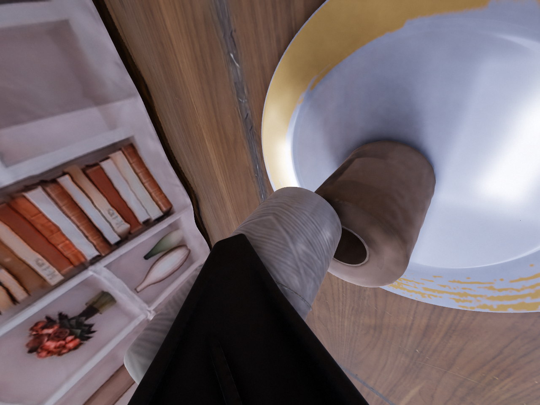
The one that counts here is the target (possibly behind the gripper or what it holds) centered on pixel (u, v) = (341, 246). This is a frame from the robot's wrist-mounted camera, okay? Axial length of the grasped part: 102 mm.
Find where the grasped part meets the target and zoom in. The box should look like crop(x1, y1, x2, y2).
crop(210, 60, 520, 370)
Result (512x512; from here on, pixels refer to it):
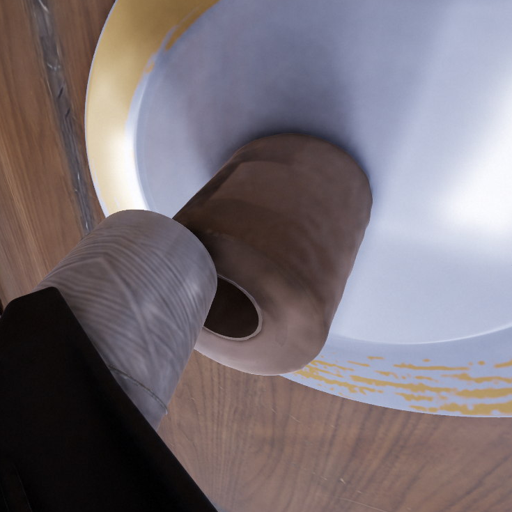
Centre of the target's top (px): [217, 308]
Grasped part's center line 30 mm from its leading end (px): [115, 318]
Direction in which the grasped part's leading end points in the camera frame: [0.52, -0.57, 0.64]
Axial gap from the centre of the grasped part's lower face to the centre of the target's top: 6.5 mm
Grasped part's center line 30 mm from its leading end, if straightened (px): [105, 314]
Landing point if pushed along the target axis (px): [163, 250]
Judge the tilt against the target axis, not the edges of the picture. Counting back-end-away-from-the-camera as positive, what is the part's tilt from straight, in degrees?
-3.3 degrees
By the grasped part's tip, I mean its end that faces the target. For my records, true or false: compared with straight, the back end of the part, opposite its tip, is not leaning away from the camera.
True
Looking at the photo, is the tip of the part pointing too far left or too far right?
It's pointing too far left.
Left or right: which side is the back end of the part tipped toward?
Right
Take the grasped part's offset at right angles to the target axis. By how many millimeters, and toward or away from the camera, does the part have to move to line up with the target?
8.5 mm away from the camera.
